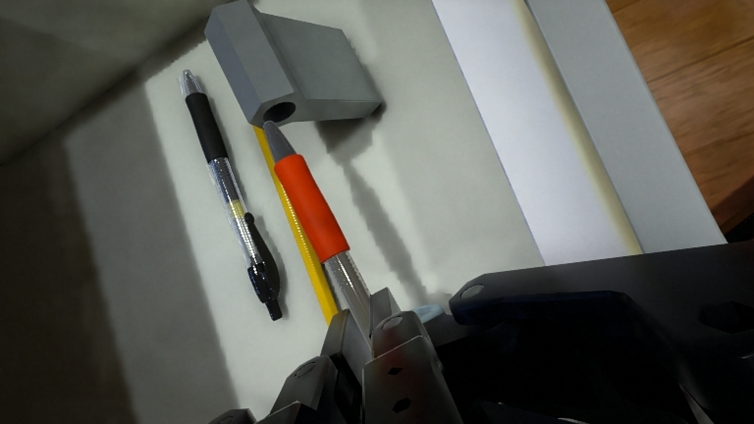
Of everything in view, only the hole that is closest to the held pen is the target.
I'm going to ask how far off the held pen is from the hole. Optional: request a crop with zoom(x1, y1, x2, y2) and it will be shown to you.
zoom(160, 80, 330, 250)
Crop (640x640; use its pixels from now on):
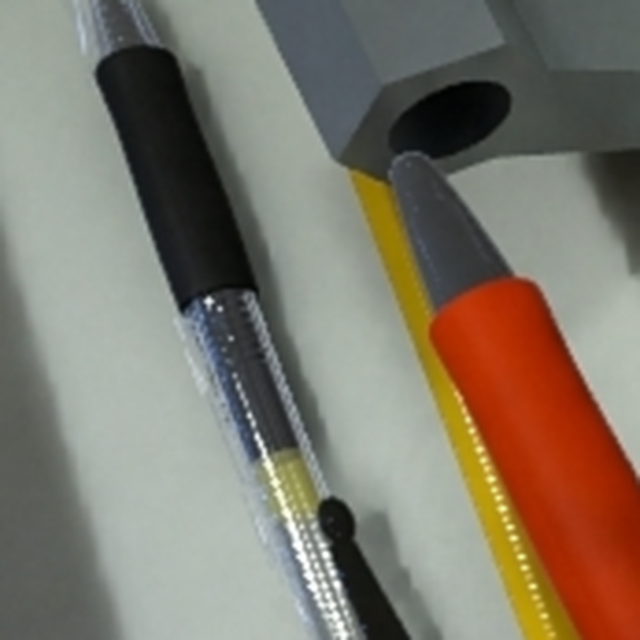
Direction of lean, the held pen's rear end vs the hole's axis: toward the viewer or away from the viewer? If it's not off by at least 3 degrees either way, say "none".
none
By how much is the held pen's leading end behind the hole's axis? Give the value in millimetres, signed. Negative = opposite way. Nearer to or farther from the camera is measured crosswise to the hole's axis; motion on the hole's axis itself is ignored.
2.3
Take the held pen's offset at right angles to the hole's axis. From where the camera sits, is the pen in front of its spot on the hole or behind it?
behind
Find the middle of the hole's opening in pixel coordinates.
(451, 121)
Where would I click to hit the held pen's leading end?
(407, 162)
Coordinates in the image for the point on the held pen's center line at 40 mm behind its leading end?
(587, 516)
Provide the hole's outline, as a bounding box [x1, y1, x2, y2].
[388, 80, 512, 161]
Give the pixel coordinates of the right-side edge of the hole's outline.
(511, 94)
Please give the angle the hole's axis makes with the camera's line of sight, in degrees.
62 degrees
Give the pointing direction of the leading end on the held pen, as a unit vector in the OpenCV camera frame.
[-0.47, -0.86, 0.19]
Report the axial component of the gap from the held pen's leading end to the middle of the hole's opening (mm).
0.8 mm
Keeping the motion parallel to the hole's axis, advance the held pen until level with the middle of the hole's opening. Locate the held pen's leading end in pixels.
(404, 155)
